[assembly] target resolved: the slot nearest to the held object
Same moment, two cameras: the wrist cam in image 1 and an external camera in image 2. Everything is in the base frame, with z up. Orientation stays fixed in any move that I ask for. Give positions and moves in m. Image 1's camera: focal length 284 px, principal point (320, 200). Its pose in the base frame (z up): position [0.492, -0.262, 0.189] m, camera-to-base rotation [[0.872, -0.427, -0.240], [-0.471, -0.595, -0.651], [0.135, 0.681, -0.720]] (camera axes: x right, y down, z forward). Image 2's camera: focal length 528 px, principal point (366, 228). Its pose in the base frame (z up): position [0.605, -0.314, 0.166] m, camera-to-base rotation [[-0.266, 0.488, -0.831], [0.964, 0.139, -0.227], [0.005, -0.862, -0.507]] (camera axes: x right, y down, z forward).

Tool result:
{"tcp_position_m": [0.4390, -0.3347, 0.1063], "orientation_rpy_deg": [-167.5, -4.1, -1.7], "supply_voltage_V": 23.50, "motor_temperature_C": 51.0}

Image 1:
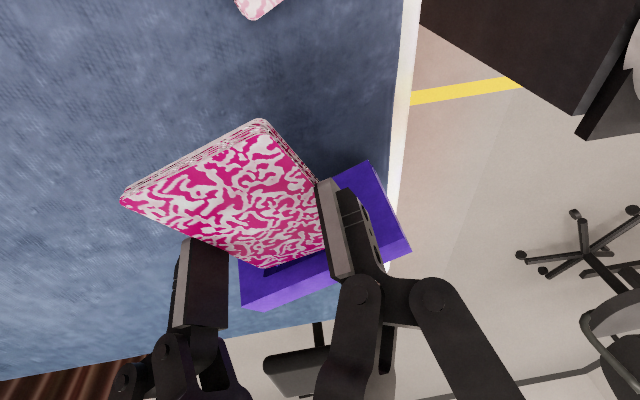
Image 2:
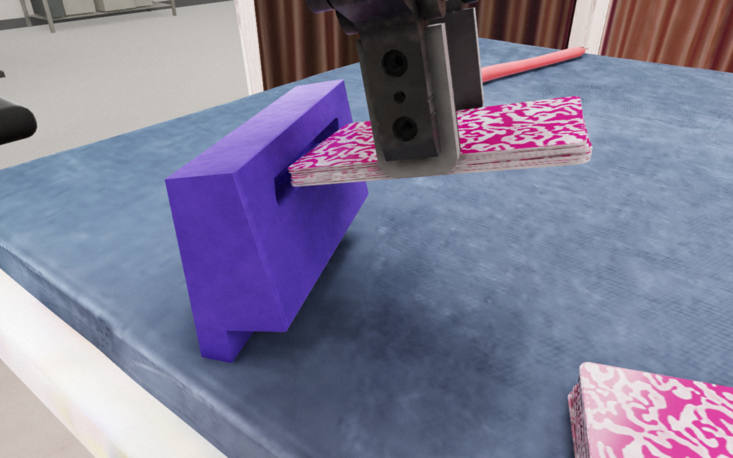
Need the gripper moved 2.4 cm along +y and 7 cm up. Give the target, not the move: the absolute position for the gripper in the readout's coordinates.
[0.4390, -0.3107, 0.1763]
